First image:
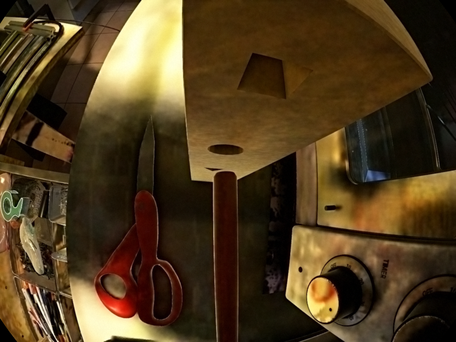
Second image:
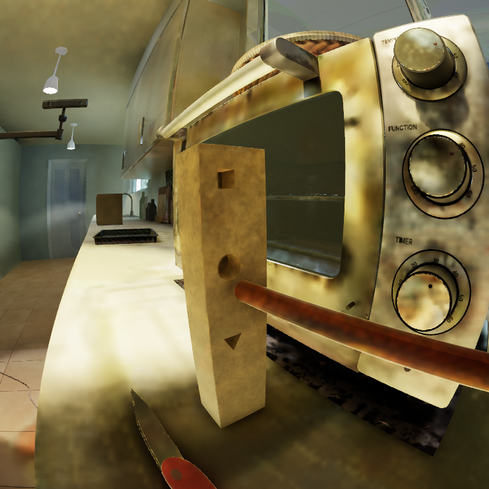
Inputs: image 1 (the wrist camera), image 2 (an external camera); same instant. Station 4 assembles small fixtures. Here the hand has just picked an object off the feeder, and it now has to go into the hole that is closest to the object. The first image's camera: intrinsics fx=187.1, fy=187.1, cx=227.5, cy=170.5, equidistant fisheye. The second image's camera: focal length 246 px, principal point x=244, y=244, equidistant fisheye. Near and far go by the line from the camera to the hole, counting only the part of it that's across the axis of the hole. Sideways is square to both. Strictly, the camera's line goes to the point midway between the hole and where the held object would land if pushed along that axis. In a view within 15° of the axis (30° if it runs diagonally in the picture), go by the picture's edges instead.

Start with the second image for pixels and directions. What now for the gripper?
Tilt the object's tail end 4° down in the image, pivoting on its leading end. Shift the object 6.7 mm up in the image and 6.3 mm towards the camera. Then guide it straight in.
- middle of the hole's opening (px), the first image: x=225, y=150
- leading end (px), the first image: x=225, y=172
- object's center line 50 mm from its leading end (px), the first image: x=226, y=300
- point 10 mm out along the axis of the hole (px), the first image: x=223, y=180
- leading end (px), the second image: x=240, y=289
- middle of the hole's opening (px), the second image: x=229, y=267
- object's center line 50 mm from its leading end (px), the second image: x=340, y=326
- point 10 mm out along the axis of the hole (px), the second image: x=241, y=272
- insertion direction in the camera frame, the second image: [-0.57, -0.14, 0.81]
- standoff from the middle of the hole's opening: 6.1 mm
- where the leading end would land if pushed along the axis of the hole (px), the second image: x=233, y=285
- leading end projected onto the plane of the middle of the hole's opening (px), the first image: x=226, y=156
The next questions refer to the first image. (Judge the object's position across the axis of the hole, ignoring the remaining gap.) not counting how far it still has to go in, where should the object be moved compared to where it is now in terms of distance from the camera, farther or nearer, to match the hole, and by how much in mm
nearer, 9.2 mm
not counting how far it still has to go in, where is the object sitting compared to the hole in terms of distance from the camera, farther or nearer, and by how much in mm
farther, 9.2 mm
